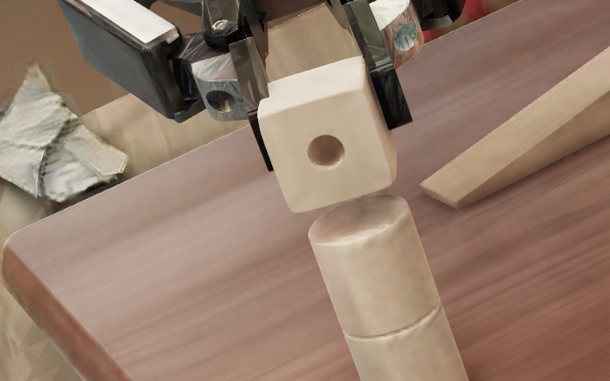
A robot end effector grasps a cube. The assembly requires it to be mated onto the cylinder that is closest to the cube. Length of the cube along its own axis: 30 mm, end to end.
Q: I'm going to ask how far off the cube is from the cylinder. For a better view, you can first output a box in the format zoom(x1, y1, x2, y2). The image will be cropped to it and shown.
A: zoom(230, 60, 460, 290)
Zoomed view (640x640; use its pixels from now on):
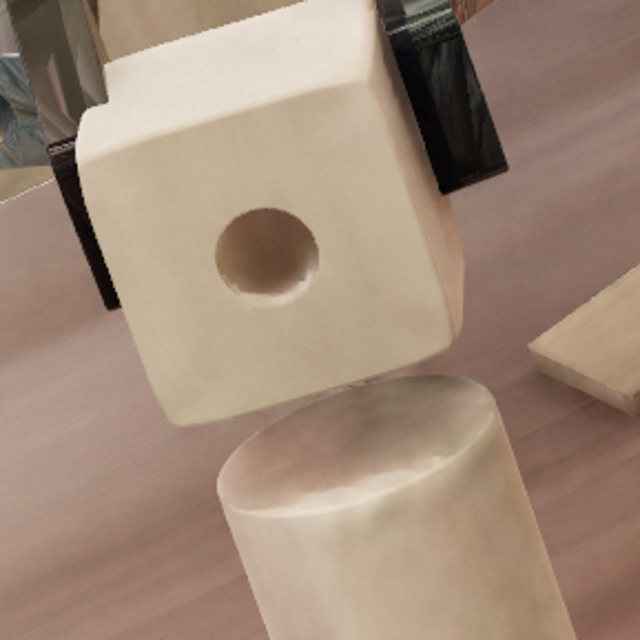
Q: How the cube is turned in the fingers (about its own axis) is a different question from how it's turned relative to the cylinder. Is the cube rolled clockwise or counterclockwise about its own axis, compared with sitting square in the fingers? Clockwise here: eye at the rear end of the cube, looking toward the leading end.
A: clockwise
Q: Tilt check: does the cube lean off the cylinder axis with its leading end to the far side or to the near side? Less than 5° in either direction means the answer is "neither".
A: neither
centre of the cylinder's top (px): [354, 441]
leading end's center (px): [321, 343]
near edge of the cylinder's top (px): [372, 494]
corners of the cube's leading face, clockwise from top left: [185, 334], [467, 250], [465, 353], [169, 440]
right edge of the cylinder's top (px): [494, 392]
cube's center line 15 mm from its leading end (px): [273, 206]
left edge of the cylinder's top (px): [213, 490]
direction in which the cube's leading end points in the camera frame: [0.32, 0.89, 0.34]
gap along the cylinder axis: 10.7 mm
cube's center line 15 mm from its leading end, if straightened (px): [273, 206]
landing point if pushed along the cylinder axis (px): [355, 439]
